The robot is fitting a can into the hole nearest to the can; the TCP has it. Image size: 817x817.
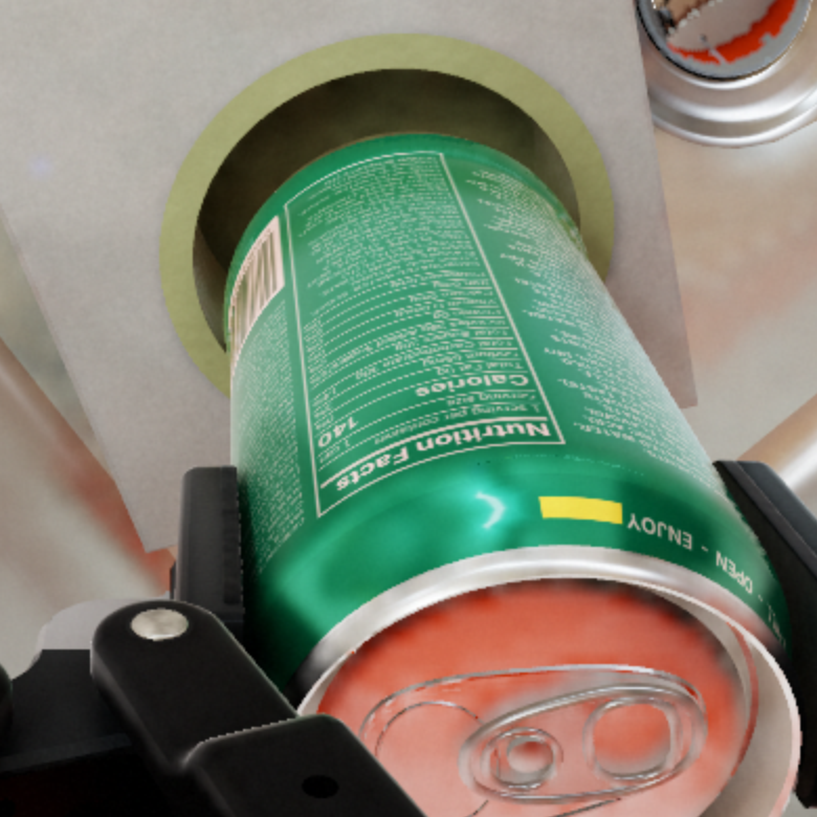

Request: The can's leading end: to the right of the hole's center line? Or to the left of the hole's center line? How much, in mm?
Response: 0.7 mm right
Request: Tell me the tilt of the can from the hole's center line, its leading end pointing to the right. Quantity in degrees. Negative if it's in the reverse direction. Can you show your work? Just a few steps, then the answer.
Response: Leading end at (399, 287)
50 mm back along its center line: (448, 468)
If it were straight, that would be at (454, 470)
The difference has a component of 4.7 px to the left
At about 8.12 px/mm, that's 4.7 / 8.12 = 0.6 mm
Its back end leans asin(0.6 / 50) = 1° that way, so its leading end points to the right
=> 1
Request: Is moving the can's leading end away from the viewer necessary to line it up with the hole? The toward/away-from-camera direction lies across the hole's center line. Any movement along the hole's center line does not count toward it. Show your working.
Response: Leading end at (399, 287), hole at (386, 256)
Gap along the axis ≈ 3.1 mm
Pushed straight in, it lands at (396, 277)
Its miss has a component of 23.5 px away from the viewer
Scale that way ≈ 5.7 px/mm
Offset = 23.5 / 5.7 = 4.1 mm
=> no
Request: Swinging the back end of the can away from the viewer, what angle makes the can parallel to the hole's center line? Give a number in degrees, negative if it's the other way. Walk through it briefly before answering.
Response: If it were straight, the can would be seen about 29° from end-on
It's seen about 28° from end-on
Its back end leans 29 - 28 = 1° toward the viewer, so its leading end points away from the viewer
=> 1
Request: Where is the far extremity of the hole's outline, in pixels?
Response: (431, 411)
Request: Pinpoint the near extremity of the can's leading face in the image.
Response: (355, 136)
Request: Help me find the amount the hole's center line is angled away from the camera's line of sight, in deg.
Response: 27
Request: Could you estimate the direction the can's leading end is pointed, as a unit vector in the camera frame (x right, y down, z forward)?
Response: [0.00, -0.52, 0.85]
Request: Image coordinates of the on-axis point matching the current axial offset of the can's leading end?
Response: (388, 265)
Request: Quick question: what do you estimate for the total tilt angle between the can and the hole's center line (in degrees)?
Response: 1
